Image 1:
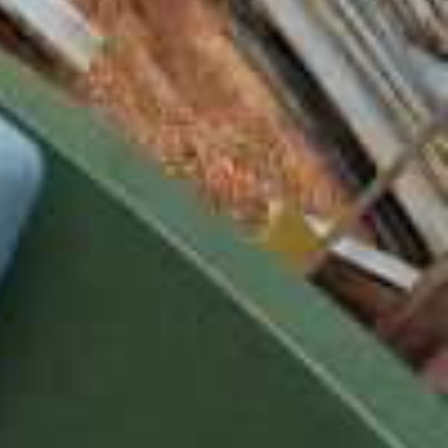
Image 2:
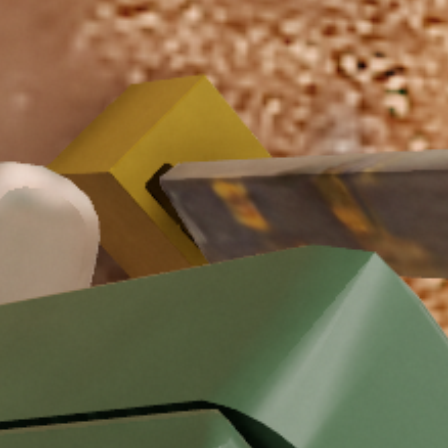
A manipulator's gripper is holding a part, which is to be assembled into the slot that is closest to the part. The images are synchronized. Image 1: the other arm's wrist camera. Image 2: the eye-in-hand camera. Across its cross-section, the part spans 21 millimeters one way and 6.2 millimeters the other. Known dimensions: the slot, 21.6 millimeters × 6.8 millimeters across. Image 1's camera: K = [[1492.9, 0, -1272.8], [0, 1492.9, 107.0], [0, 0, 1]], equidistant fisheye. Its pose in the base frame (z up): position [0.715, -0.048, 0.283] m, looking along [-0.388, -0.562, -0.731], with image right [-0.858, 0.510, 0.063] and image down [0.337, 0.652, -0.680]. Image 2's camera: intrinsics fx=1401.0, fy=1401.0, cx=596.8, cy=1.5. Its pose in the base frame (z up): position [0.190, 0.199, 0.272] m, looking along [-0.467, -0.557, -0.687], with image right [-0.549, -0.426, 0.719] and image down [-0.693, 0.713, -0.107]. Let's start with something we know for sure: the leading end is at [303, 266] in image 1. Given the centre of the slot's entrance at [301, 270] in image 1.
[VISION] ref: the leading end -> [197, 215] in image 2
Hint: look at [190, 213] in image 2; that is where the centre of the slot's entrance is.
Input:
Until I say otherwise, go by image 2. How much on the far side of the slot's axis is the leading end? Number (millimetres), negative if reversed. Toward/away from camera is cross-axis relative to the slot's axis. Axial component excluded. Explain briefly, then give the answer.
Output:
Image 2: leading end at [197, 215], slot at [190, 213]
Image 1: leading end at [303, 266], slot at [301, 270]
Let g be the gap along the axis, d the offset away from image 2's camera, and s the offset downward in image 2
s ≈ 0.4 mm
In image 2 it looks 1.4 mm out along the axis: 0.5 g + 0.87 d = 1.4
In image 1 it looks 1.9 mm out along the axis: 0.93 g + 0.22 d + 0.29 s = 1.9
Solving: g = 1.8 mm, d = 0.6 mm
So: 0.6
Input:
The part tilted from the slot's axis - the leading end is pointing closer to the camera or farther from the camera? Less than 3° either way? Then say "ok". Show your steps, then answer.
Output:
Leading end at [197, 215]
50 mm back along its center line: [347, 215]
If it were straight, that would be at [353, 214]
The difference has a component of 6.0 px closer to the camera
At about 4.91 px/mm, that's 6.0 / 4.91 = 1.2 mm
Its tail end leans asin(1.2 / 50) = 1° that way, so its leading end points farther from the camera
So: ok
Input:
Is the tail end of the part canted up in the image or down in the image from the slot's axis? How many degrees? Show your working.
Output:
Leading end at [197, 215]
50 mm back along its center line: [347, 215]
If it were straight, that would be at [353, 214]
The difference has a component of 0.8 px down in the image
At about 6.06 px/mm, that's 0.8 / 6.06 = 0.1 mm
Its tail end leans asin(0.1 / 50) = 0° that way
So: 0°
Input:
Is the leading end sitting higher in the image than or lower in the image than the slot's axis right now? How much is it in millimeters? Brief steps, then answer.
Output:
Leading end at [197, 215], slot at [190, 213]
Gap along the axis ≈ 1.8 mm
Pushed straight in, it lands at [192, 215]
Its miss has a component of 2.0 px down in the image
Scale that way ≈ 5.25 px/mm
Offset = 2.0 / 5.25 = 0.4 mm
So: Lower, 0.4 mm
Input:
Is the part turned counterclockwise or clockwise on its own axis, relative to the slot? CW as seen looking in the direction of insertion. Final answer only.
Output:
Clockwise
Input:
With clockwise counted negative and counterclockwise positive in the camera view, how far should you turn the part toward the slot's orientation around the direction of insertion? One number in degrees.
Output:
+10°
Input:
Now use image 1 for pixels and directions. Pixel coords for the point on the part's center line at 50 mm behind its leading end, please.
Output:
[381, 184]
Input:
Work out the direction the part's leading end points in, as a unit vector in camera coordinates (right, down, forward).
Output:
[-0.06, 0.66, 0.75]
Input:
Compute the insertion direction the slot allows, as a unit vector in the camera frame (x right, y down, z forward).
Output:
[-0.06, 0.68, 0.73]
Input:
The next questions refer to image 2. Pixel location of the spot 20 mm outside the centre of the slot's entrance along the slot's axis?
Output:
[247, 213]
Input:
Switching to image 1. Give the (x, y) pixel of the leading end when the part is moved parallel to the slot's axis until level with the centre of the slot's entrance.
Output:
[301, 269]
